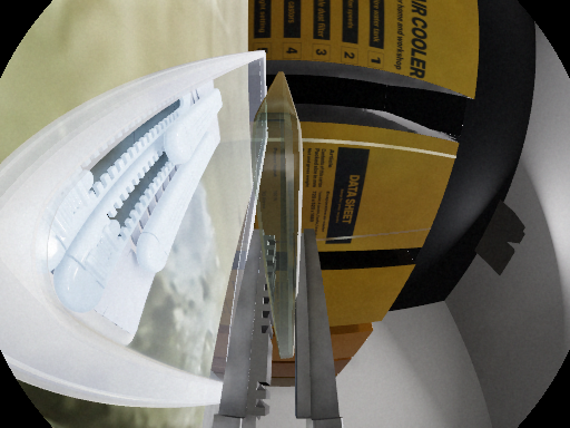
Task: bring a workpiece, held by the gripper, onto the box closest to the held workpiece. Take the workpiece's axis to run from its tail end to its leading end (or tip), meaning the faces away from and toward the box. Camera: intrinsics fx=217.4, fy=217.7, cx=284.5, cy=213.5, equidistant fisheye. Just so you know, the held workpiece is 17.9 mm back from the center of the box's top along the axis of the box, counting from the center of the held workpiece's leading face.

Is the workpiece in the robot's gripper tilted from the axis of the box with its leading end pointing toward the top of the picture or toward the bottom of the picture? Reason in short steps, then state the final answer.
Leading end at [278, 146]
10 mm back along its center line: [290, 146]
If it were straight, that would be at [290, 146]
The difference has a component of 0.4 px toward the top of the picture
At about 1.2 px/mm, that's 0.4 / 1.2 = 0.3 mm
Its tail end leans asin(0.3 / 10) = 2° that way, so its leading end points toward the bottom of the picture
Answer: Down
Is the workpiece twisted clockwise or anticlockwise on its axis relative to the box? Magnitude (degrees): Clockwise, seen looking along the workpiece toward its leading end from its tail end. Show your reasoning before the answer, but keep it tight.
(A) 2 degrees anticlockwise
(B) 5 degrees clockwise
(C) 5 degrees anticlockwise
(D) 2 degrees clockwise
Across its leading end, its midline runs from [275, 76] to [280, 203]
Matched to the box, that would run from [275, 76] to [280, 200]
So it's rolled about 5° clockwise
Answer: B
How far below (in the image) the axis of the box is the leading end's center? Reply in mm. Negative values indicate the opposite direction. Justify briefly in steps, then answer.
Leading end at [278, 146], box at [250, 140]
Gap along the axis ≈ 17.9 mm
Pushed straight on, it lands at [256, 147]
Its miss has a component of 6.2 px toward the bottom of the picture
Scale that way ≈ 1.3 px/mm
Offset = 6.2 / 1.3 = 4.8 mm
Answer: 4.8
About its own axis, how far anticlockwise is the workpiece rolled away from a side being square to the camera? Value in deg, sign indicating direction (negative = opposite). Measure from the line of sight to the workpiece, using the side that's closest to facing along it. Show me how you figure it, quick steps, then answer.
Across its leading end, its midline runs from [275, 76] to [280, 203]
Square to the camera, that would run from [276, 79] to [279, 214]
So it's rolled about 21° anticlockwise
Answer: 21
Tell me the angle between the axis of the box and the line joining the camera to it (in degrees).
81 degrees
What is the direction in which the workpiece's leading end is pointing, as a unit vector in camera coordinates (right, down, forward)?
[-1.00, 0.02, 0.00]
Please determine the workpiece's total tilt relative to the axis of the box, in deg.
2 degrees
